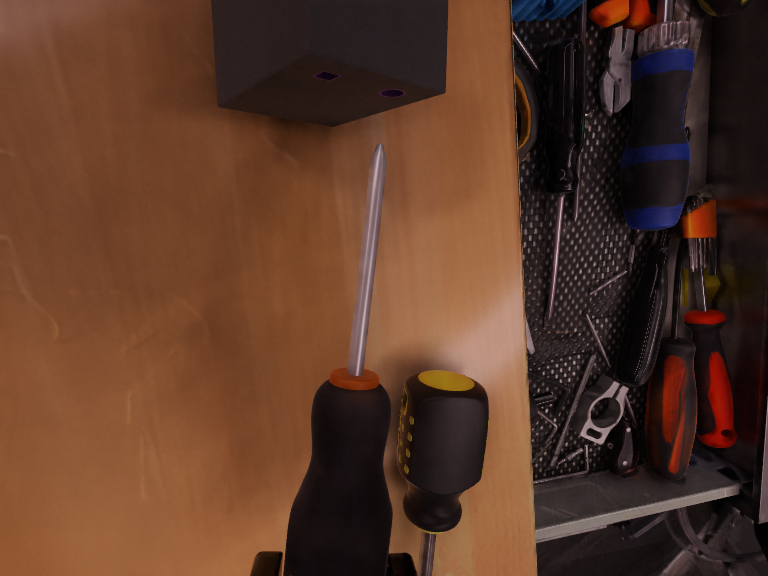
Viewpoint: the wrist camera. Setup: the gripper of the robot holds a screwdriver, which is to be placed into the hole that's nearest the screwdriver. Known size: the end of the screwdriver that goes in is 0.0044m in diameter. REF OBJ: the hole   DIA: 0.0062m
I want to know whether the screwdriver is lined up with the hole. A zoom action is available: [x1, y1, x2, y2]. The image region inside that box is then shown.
[240, 40, 470, 270]
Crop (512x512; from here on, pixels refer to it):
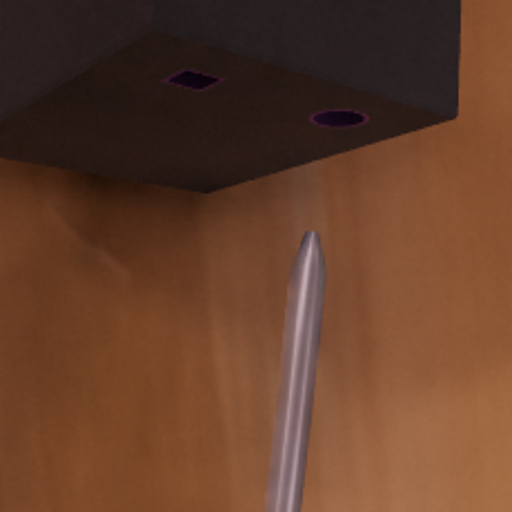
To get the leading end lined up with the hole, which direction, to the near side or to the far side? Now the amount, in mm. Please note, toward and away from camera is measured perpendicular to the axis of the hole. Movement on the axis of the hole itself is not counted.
5.3 mm to the far side
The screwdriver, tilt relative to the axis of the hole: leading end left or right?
Right
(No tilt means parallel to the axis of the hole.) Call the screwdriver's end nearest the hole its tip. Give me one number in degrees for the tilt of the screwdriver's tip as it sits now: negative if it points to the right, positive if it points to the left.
-6°
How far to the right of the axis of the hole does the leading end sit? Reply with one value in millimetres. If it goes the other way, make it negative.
-3.1
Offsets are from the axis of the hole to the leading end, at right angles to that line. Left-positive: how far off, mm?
3.1 mm
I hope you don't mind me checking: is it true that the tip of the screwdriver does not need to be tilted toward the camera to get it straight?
No
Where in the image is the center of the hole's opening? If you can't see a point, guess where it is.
[338, 118]
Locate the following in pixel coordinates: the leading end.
[312, 232]
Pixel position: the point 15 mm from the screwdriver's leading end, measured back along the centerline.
[298, 360]
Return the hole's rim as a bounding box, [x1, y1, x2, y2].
[313, 110, 364, 126]
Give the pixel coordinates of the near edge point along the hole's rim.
[339, 110]
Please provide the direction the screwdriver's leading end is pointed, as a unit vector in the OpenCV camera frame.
[0.11, -0.99, -0.06]
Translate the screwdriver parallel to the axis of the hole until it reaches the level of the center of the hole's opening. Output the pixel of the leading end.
[312, 105]
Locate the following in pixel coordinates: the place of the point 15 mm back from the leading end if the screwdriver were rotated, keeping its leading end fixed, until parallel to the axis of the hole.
[311, 362]
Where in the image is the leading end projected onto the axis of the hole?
[337, 240]
